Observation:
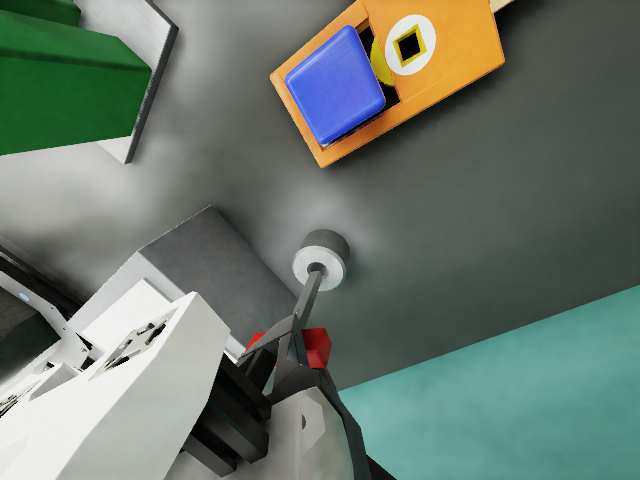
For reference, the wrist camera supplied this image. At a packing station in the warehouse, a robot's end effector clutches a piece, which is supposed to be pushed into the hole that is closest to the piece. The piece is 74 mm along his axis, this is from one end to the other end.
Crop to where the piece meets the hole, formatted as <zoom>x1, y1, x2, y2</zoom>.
<zoom>260, 230, 360, 330</zoom>
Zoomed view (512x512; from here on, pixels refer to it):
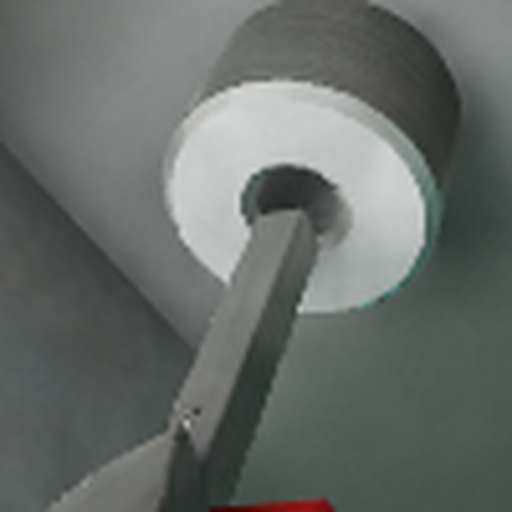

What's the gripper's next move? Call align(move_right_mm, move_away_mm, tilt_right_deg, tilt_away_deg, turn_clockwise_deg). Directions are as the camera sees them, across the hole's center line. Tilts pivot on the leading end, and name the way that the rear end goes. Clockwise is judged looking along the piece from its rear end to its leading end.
align(-0.2, 0.0, 1, 0, 0)

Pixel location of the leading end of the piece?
(289, 230)

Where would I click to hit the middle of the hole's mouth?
(295, 210)

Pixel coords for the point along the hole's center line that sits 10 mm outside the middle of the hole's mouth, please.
(280, 251)

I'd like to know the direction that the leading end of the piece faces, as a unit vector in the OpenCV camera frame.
[0.23, -0.48, 0.85]

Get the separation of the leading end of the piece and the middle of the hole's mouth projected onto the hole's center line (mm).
5 mm

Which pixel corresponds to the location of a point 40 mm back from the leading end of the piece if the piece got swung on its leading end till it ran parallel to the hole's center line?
(215, 429)

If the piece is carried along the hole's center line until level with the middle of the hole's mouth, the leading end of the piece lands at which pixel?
(297, 211)

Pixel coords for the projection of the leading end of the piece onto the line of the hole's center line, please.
(288, 230)
